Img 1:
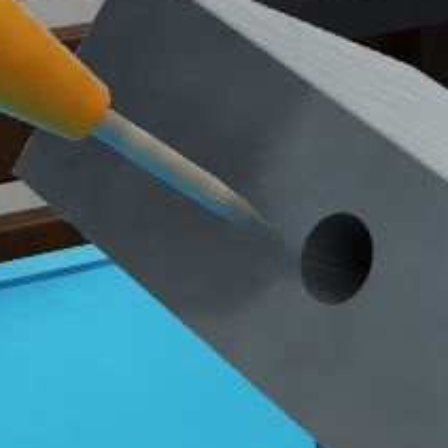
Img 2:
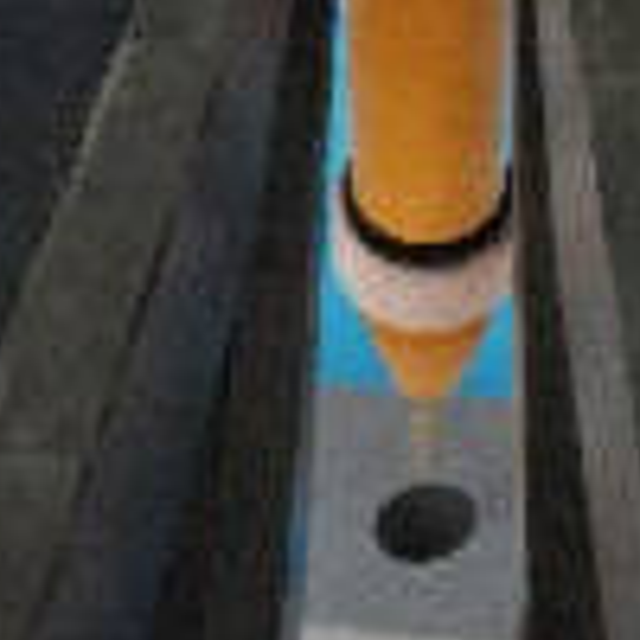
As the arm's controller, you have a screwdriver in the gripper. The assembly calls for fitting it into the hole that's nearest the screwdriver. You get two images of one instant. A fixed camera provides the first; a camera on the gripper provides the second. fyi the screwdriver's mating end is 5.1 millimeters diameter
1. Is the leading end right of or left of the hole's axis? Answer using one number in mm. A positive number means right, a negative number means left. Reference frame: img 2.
1.3

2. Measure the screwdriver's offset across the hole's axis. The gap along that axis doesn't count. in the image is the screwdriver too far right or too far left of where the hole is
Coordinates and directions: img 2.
too far right

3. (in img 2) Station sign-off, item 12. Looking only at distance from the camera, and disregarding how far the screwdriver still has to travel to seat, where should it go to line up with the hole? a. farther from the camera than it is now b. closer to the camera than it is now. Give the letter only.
a

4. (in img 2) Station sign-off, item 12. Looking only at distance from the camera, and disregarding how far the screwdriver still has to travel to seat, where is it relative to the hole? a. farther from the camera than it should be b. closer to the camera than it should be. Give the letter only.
b

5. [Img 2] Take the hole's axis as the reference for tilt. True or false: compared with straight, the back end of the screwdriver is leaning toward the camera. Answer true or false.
true
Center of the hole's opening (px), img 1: (336, 258)
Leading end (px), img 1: (267, 229)
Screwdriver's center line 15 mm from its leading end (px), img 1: (121, 134)
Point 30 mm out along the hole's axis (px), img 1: (54, 179)
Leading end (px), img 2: (426, 475)
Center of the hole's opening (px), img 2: (425, 522)
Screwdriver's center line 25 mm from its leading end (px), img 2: (427, 324)
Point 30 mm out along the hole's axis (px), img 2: (320, 265)
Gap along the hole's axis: 6.8 mm
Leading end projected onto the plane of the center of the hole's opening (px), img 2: (447, 527)
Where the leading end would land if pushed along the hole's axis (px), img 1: (324, 245)

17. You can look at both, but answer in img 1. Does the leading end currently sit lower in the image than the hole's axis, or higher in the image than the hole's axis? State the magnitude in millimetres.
0.7 mm higher

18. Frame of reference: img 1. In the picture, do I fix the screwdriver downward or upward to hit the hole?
Fix it downward in the picture.
